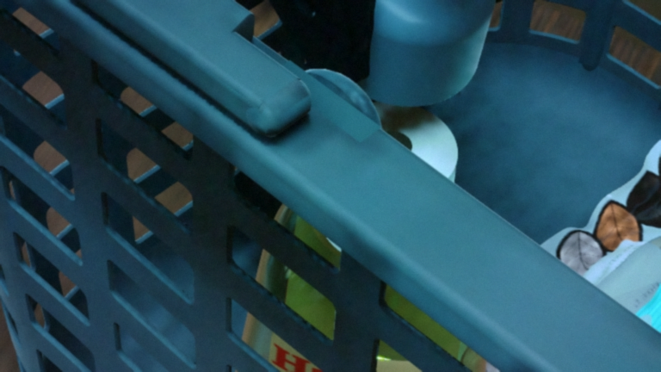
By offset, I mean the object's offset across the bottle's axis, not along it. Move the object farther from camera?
No

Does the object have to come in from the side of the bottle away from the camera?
Yes

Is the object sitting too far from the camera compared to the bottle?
Yes

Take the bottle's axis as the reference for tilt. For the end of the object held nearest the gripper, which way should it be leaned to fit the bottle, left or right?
left

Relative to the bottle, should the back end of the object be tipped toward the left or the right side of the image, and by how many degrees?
Toward the left side, 5 degrees

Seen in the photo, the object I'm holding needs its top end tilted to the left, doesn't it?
Yes

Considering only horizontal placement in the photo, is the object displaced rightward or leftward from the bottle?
It's displaced leftward.

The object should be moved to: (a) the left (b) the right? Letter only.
b

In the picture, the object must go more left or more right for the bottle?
More right

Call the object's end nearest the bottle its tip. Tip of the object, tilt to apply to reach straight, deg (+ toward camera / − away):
5°

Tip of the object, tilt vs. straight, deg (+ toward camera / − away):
-5°
